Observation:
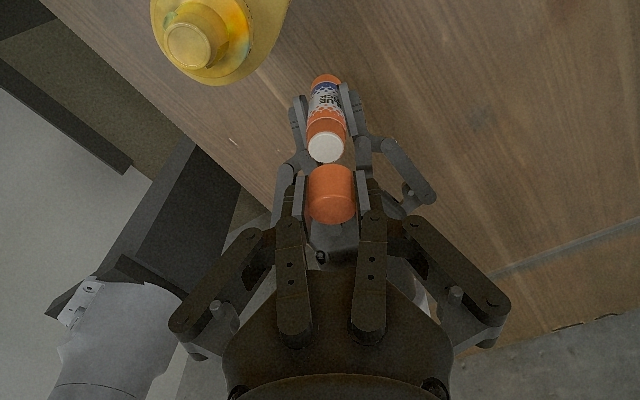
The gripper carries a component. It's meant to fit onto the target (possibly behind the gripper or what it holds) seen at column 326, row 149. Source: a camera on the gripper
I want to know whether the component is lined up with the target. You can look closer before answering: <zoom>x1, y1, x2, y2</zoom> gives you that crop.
<zoom>250, 120, 370, 240</zoom>
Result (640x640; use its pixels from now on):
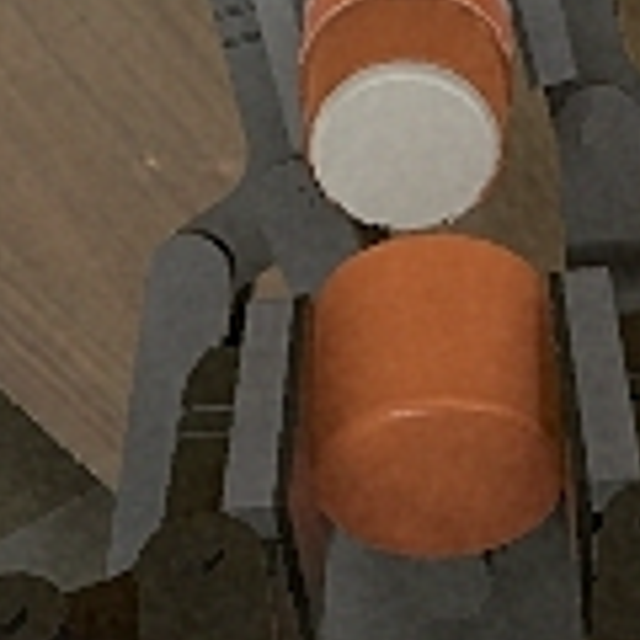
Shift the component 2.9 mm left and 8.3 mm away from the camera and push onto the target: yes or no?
No. That move goes the wrong way. Tilt the component's rear end 11° towards the camera, pivoting on its leading end. Shift the component 2.9 mm left and 8.3 mm towards the camera. Then push it straight on.
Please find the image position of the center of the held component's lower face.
[433, 317]
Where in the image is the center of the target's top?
[406, 156]
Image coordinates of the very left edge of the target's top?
[311, 158]
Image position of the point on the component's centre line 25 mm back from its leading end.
[439, 492]
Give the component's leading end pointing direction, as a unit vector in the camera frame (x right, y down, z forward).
[0.00, -0.78, 0.63]
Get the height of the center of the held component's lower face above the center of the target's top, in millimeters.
21.4 mm
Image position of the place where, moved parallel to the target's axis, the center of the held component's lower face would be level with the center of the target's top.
[430, 213]
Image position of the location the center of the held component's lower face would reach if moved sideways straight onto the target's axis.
[406, 258]
